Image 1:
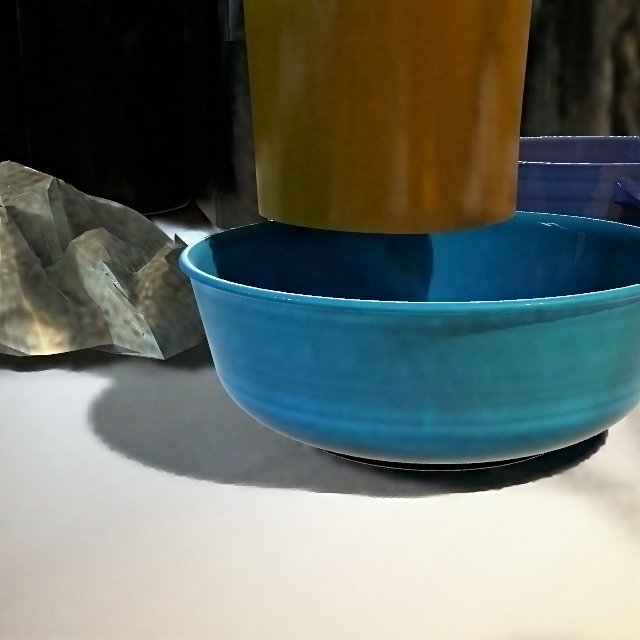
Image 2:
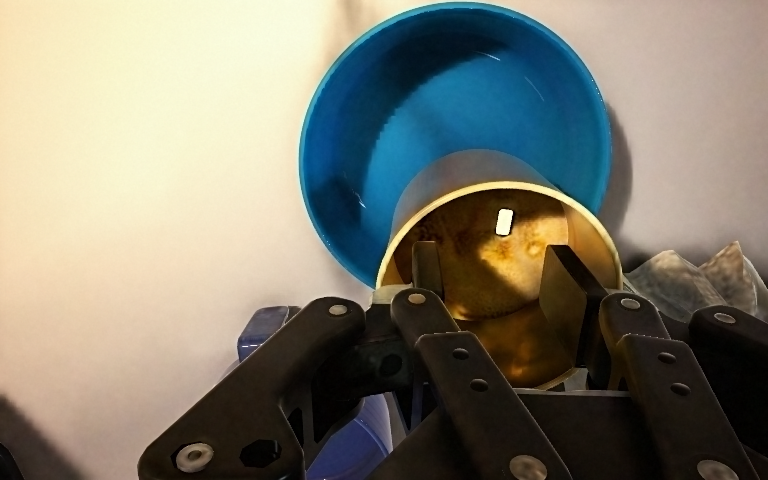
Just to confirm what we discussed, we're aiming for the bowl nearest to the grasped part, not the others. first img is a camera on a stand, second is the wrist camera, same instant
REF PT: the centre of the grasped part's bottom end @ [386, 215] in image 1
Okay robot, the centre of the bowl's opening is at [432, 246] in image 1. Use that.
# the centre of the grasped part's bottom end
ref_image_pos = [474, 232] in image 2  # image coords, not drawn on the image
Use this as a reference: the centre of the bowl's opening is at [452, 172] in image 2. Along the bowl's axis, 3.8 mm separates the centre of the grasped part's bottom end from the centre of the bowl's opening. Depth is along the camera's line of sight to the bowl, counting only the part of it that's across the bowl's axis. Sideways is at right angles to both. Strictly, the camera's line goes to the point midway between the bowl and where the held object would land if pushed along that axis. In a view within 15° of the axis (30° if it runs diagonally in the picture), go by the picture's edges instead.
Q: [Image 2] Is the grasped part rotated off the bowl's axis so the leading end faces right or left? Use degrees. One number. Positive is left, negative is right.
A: -1
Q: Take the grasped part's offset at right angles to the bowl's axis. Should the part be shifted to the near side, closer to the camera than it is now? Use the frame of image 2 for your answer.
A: Yes
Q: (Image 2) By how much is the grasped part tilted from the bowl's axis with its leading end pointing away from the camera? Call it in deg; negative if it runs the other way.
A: -1
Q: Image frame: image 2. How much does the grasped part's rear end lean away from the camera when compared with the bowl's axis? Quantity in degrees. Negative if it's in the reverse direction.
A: 1
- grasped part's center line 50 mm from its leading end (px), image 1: [386, 10]
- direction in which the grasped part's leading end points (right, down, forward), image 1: [0.01, 0.98, 0.22]
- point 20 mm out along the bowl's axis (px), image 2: [457, 186]
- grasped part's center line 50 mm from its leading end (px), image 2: [494, 294]
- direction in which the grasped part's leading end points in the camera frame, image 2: [0.04, -0.39, 0.92]
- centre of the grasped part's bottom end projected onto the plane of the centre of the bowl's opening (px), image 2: [473, 228]
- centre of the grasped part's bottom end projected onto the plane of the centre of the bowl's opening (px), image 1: [386, 230]
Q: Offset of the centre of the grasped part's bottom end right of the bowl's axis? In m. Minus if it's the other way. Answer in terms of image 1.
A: -0.0111
